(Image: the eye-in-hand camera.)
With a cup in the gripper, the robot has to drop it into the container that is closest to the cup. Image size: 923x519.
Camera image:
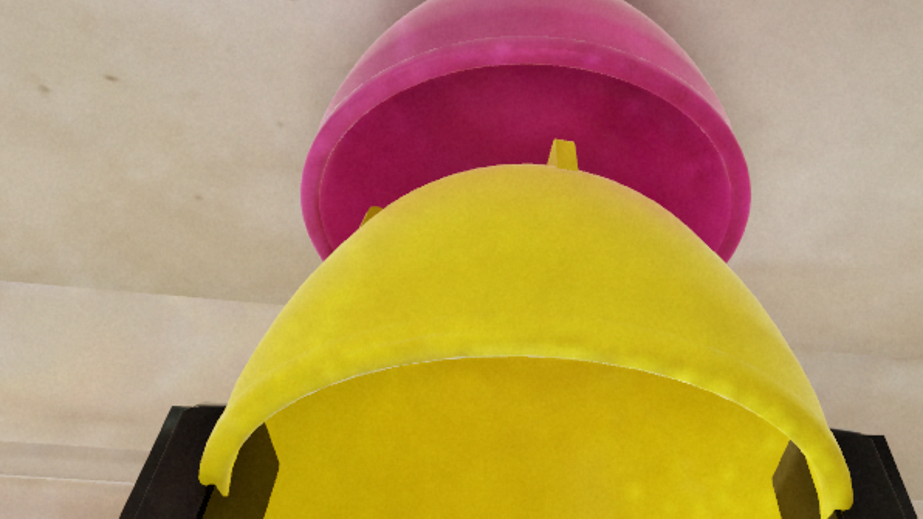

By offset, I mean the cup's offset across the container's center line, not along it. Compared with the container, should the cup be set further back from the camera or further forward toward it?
Further forward

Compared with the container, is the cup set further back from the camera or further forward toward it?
Further back

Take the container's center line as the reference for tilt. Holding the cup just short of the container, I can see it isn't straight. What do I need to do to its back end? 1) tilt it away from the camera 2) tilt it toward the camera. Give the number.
1

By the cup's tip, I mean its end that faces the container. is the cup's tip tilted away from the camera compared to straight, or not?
yes

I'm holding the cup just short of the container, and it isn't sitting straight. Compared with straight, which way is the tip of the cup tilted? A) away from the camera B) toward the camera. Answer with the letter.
A
